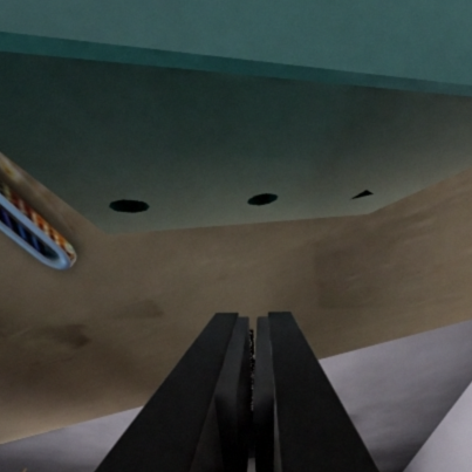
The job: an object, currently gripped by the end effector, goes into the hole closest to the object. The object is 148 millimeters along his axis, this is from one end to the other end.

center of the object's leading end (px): x=251, y=329
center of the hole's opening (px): x=262, y=199
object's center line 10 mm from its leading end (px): x=252, y=359
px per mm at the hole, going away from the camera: 1.5
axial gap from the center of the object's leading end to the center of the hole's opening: 30.3 mm
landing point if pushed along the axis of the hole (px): x=232, y=204
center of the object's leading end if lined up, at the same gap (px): x=277, y=325
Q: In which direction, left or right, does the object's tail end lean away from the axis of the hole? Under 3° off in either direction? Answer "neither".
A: left
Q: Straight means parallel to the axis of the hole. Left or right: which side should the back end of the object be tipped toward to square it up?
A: Right
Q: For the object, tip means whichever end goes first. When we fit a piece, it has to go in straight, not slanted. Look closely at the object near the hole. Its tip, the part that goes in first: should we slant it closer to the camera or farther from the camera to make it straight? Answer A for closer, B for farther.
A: B
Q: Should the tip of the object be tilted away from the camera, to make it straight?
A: Yes
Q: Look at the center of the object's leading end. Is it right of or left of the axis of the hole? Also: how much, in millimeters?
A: left, 7.3 mm
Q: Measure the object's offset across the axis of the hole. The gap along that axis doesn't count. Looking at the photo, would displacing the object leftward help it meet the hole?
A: No
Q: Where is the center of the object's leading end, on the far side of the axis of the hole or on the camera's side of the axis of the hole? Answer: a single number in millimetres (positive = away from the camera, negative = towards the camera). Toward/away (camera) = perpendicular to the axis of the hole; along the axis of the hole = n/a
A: -0.3
